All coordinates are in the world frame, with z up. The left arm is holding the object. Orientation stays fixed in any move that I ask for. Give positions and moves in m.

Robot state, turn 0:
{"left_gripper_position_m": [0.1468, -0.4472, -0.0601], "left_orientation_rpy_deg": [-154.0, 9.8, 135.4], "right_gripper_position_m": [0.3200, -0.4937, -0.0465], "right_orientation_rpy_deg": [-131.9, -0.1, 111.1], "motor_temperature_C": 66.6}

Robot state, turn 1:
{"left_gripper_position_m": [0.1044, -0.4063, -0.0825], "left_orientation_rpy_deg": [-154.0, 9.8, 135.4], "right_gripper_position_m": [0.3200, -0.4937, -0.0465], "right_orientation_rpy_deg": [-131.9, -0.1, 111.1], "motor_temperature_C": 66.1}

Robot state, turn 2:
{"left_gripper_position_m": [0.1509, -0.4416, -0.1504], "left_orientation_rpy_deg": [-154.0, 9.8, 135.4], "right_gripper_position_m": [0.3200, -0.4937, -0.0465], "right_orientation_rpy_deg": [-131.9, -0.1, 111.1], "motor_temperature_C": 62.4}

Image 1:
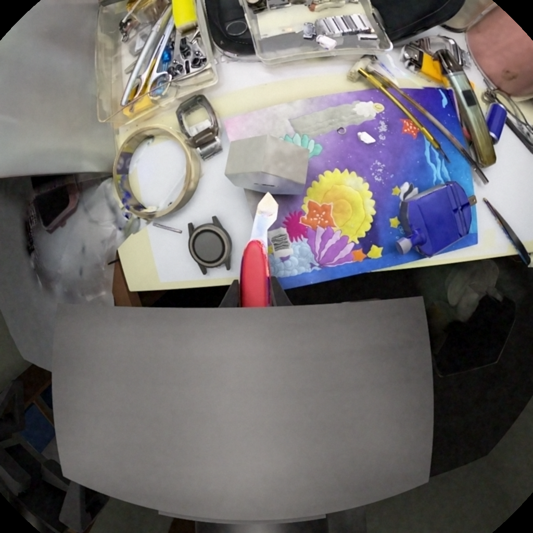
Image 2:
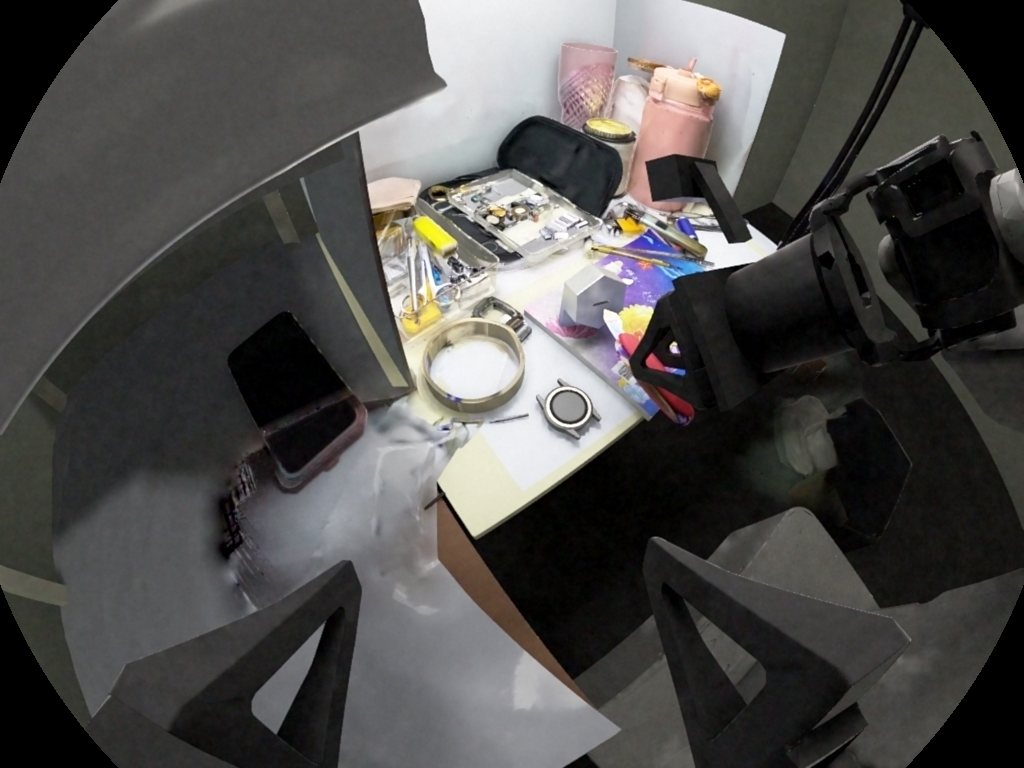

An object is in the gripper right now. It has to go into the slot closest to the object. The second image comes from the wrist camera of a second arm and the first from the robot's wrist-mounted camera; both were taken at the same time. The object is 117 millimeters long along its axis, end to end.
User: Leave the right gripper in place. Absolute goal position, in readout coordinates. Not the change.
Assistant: [0.3200, -0.4937, -0.0465]
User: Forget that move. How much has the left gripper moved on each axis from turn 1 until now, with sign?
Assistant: [0.0465, -0.0353, -0.0679]
